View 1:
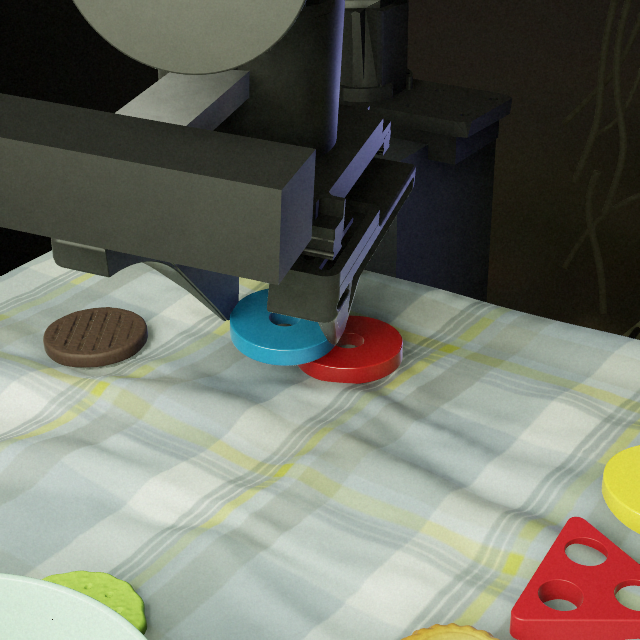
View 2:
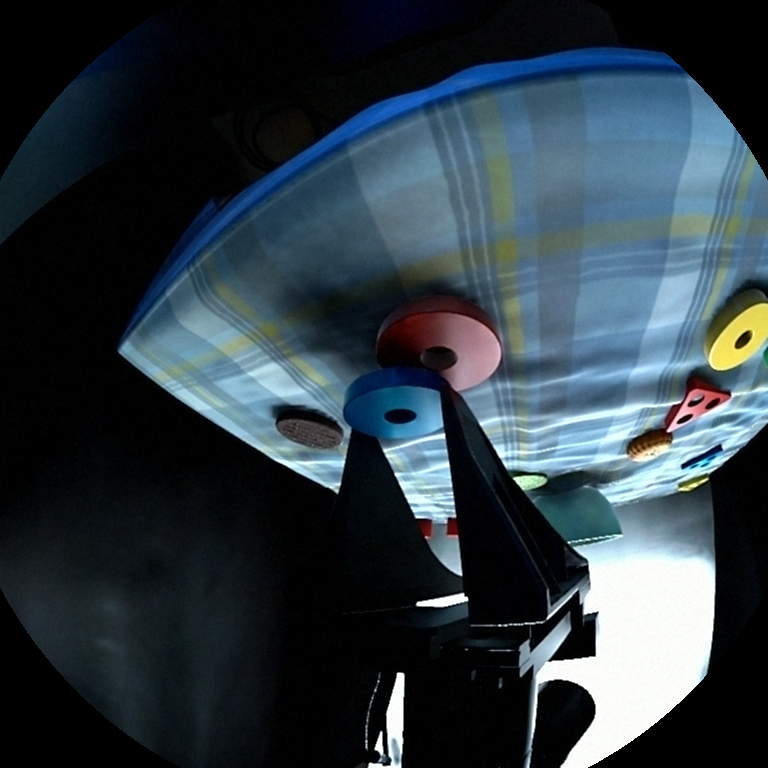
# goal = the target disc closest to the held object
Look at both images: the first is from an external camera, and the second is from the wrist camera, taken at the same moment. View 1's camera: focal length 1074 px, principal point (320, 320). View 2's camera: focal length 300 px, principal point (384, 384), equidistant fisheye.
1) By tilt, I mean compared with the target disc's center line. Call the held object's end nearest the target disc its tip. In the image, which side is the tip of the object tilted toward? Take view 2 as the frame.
Left
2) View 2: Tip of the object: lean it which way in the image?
Right
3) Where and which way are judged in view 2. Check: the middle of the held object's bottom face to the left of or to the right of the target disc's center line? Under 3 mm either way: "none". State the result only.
left
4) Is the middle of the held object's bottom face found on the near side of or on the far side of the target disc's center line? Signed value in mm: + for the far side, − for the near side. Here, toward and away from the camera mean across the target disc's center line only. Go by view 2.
22.4
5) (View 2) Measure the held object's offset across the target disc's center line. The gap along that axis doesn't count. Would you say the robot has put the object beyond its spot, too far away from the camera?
Yes
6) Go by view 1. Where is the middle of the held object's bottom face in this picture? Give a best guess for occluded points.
(284, 333)
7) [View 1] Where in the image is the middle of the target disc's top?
(348, 340)
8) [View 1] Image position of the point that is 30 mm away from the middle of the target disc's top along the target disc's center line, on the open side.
(347, 275)
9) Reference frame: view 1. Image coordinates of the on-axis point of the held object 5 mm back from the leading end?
(284, 323)
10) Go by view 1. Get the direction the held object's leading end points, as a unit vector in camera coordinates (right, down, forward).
[-0.03, 0.81, 0.58]
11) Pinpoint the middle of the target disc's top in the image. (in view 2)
(438, 358)
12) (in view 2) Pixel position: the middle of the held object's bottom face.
(398, 399)
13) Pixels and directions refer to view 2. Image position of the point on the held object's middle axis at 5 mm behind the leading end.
(399, 409)
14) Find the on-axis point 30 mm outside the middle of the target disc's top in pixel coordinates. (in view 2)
(437, 436)
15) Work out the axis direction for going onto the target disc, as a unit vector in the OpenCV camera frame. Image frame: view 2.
[0.12, -0.82, 0.56]
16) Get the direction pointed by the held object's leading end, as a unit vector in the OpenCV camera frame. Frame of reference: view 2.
[-0.02, -0.83, 0.55]
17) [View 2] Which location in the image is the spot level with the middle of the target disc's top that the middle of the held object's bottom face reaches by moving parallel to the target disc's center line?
(399, 391)
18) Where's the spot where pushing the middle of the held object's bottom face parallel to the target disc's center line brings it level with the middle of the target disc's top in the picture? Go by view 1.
(284, 341)
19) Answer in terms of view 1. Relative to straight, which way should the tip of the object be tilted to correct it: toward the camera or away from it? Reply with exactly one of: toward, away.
toward
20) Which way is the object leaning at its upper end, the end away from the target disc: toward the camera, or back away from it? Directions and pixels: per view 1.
Toward the camera
